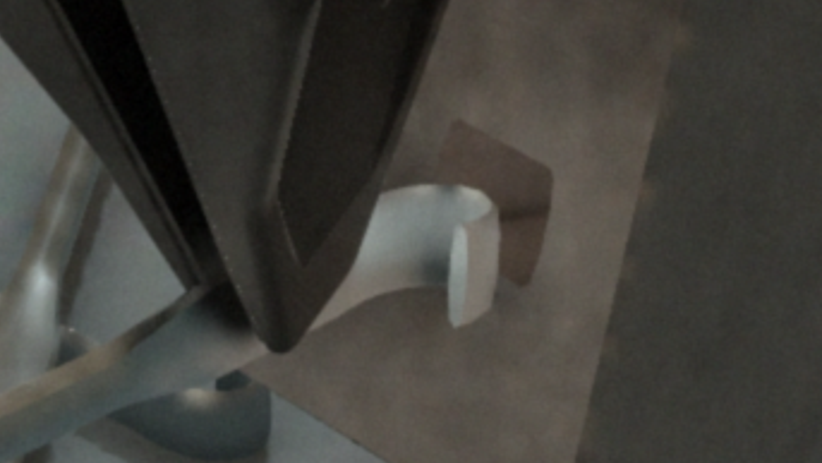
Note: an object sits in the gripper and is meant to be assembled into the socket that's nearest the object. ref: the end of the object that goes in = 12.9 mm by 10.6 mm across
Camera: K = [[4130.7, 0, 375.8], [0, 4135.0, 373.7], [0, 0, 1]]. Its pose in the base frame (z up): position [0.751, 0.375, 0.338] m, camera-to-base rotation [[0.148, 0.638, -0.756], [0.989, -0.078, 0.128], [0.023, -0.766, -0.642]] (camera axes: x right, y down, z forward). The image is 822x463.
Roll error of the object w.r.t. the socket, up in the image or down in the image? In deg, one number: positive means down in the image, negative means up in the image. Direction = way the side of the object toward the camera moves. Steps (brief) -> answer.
Across its leading end, its midline runs from (470, 287) to (477, 185)
Matched to the socket, that would run from (464, 285) to (482, 187)
So it's rolled about 7° up in the image
Answer: -7

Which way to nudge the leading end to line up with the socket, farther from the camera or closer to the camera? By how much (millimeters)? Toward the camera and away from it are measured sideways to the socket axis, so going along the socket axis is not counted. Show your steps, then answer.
Leading end at (473, 236), socket at (490, 202)
Gap along the axis ≈ 0.6 mm
Pushed straight in, it lands at (478, 235)
Its miss has a component of 18.2 px farther from the camera
Scale that way ≈ 7.39 px/mm
Offset = 18.2 / 7.39 = 2.5 mm
Answer: Closer, 2.5 mm

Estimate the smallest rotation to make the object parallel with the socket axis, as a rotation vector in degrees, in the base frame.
[0, -4, -10]

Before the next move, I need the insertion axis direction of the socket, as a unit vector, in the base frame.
[-0.53, 0.79, -0.30]

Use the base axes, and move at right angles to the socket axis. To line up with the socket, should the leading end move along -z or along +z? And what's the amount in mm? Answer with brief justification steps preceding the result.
Move down in the image ≈ -2.9 mm, along [0.63, 0.12, -0.77]
Move farther from the camera ≈ -2.5 mm, along [-0.57, -0.59, -0.57]
z: -2.9 × -0.77 + -2.5 × -0.57 = 3.7 mm
Answer: +z, 3.7 mm

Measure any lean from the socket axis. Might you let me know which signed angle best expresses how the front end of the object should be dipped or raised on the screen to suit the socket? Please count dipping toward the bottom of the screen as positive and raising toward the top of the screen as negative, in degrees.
+9°

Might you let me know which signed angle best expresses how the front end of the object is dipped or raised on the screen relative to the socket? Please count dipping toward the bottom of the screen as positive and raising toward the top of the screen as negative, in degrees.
-9°

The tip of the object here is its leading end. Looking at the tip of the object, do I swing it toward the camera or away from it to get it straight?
Toward
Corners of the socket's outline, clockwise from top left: (448, 113), (558, 172), (531, 293), (423, 231)
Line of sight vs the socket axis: 44°
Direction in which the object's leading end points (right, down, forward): [0.57, -0.29, 0.77]
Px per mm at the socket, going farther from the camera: 7.4
